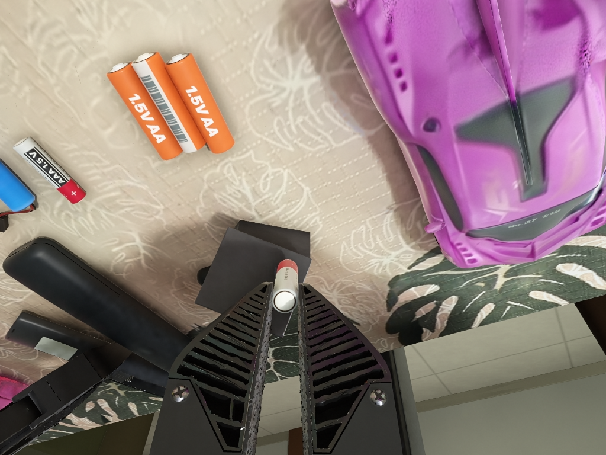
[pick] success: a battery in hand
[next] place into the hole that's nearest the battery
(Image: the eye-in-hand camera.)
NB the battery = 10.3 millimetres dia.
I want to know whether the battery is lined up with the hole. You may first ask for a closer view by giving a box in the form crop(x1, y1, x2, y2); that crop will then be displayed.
crop(240, 210, 340, 310)
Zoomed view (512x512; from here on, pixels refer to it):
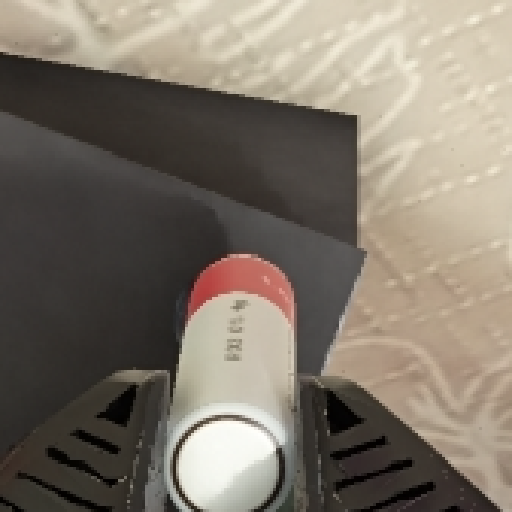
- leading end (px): [242, 301]
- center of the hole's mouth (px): [229, 319]
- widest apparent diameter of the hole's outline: 113 px
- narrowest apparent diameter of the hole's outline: 111 px
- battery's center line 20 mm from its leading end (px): [236, 366]
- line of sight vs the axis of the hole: 6°
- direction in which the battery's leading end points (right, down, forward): [-0.01, -0.18, 0.98]
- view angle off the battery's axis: 17°

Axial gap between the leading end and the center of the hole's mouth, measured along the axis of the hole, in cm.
Can't tell exactly from nearly end-on: roughly 0.60 to 2.70 cm. A side view would help.
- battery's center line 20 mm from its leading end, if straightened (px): [236, 275]
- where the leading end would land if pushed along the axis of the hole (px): [246, 316]

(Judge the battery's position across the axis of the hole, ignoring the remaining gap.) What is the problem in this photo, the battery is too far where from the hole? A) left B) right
B

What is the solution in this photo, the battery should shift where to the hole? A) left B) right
A

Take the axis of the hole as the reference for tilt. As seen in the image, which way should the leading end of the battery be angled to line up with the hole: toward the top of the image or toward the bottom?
bottom
